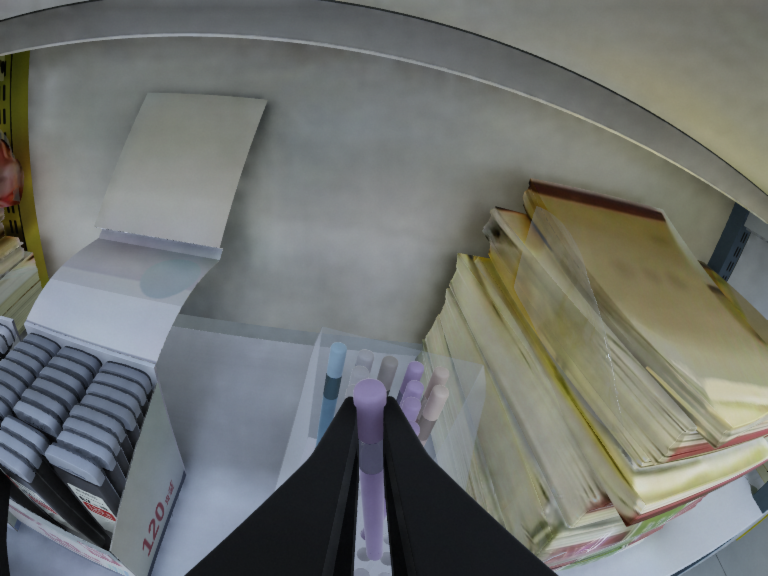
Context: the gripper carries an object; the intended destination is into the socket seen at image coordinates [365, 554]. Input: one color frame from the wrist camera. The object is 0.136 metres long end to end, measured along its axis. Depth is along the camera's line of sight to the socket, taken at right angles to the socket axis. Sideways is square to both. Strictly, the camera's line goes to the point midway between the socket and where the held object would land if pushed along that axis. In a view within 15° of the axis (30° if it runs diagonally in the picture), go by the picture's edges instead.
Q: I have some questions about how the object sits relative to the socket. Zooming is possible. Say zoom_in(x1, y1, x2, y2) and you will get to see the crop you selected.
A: zoom_in(320, 476, 420, 576)
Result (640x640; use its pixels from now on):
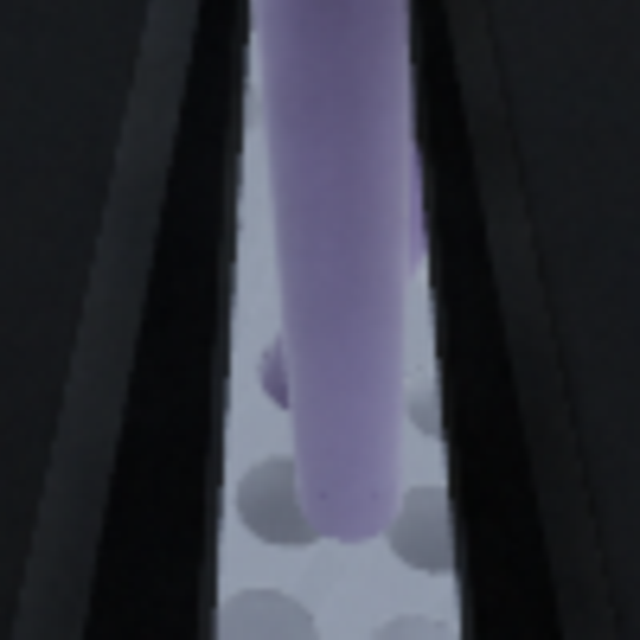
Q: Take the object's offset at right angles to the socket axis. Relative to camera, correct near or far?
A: Far
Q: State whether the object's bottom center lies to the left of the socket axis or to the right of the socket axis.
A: Right
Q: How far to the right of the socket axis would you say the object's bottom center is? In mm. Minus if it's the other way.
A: 5
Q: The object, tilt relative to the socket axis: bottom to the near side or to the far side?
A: Far side
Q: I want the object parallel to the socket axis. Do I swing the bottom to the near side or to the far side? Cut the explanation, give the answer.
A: Near side
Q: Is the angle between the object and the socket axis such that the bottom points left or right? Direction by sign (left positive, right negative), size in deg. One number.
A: -10
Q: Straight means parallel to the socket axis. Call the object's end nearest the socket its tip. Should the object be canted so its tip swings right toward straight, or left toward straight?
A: Left
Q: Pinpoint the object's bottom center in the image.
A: [350, 502]
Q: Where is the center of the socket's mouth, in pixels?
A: [288, 500]
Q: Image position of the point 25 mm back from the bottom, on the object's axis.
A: [346, 405]
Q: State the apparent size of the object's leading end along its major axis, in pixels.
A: 103
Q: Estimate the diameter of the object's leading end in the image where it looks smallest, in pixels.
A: 89
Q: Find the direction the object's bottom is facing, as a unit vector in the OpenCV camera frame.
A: [-0.01, 0.85, 0.53]
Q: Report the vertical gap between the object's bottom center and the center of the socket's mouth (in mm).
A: 18
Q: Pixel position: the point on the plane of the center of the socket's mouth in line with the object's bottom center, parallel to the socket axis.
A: [311, 562]
